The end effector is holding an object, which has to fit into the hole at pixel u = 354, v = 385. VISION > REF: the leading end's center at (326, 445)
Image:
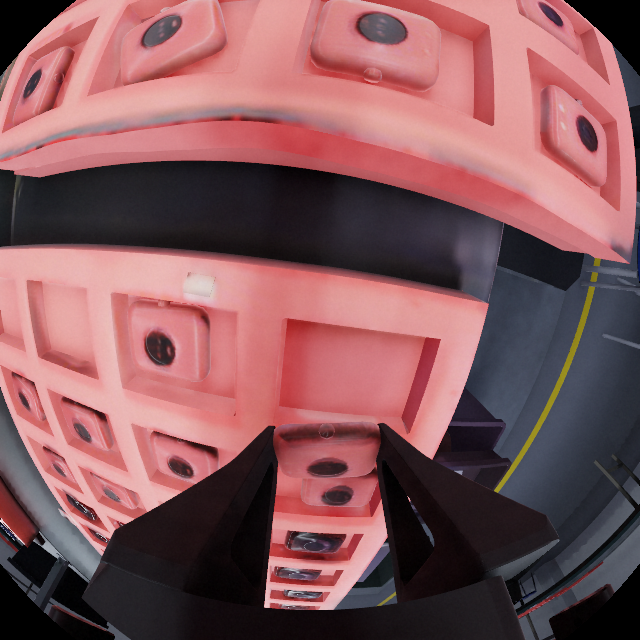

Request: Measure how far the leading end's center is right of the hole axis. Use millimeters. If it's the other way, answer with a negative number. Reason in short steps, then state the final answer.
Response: Leading end at (326, 445), hole at (354, 385)
Gap along the axis ≈ 7.5 mm
Pushed straight in, it lands at (326, 433)
Its miss has a component of 33.6 px left
Scale that way ≈ 2.42 px/mm
Offset = 33.6 / 2.42 = 13.9 mm
Answer: -13.9
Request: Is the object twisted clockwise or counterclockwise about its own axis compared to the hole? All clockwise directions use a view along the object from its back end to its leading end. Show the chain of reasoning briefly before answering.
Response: Across its leading end, its midline runs from (277, 445) to (376, 442)
Matched to the hole, that would run from (276, 440) to (374, 446)
So it's rolled about 10° counterclockwise
Answer: Counterclockwise
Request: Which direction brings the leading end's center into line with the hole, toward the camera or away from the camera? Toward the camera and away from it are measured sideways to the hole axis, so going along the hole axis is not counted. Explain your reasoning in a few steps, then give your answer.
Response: Leading end at (326, 445), hole at (354, 385)
Gap along the axis ≈ 7.5 mm
Pushed straight in, it lands at (326, 433)
Its miss has a component of 44.7 px away from the camera
Scale that way ≈ 1.92 px/mm
Offset = 44.7 / 1.92 = 23.3 mm
Answer: Toward
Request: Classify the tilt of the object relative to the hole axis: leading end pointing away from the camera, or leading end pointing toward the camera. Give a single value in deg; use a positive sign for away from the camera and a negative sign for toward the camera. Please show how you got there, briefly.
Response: If it were straight, the object would be seen about 43° from end-on
It's seen about 59° from end-on
Its back end leans 59 - 43 = 16° away from the camera, so its leading end points toward the camera
Answer: -16
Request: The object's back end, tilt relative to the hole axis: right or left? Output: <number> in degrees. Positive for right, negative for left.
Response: -2
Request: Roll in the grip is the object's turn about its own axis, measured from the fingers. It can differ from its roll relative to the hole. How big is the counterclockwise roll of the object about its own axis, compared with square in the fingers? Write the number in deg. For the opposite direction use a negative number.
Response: 1
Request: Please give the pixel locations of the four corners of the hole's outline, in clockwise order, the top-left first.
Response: (281, 317), (441, 337), (409, 434), (272, 423)
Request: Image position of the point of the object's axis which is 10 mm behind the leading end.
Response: (327, 465)
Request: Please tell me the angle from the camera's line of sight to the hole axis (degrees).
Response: 31°
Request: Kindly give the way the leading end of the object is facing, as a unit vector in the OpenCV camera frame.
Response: [-0.01, -0.54, 0.84]
